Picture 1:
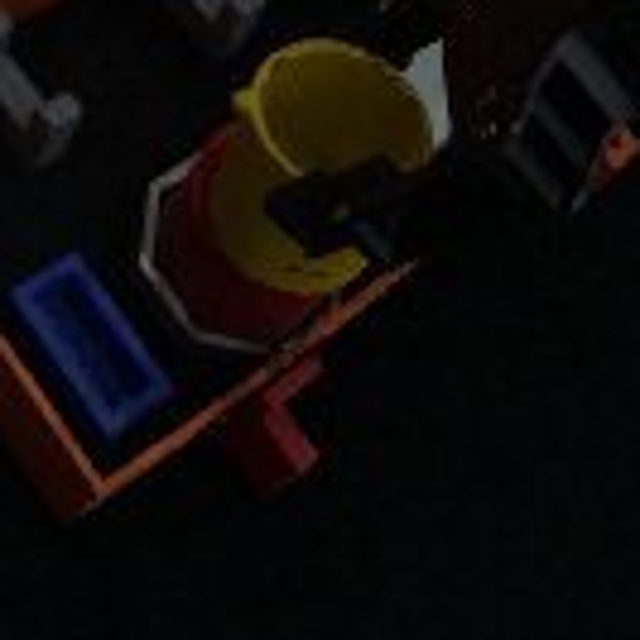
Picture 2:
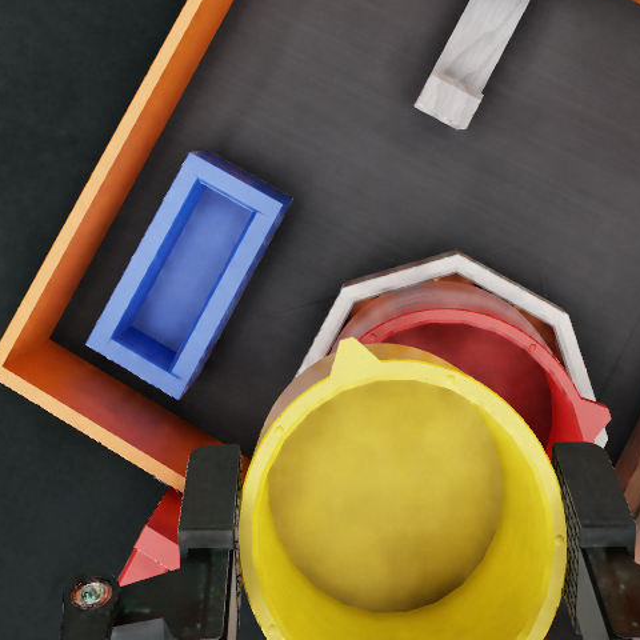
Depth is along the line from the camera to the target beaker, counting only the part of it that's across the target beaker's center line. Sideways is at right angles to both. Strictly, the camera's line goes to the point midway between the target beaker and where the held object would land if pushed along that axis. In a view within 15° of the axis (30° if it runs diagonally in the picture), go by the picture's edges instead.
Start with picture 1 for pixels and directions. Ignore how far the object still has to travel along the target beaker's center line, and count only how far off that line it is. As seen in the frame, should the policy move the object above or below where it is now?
Above
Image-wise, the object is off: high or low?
Low
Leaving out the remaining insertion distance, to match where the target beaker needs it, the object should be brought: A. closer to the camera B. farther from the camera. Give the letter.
B
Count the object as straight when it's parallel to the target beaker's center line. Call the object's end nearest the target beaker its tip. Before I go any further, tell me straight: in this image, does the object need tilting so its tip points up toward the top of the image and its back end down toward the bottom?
Yes
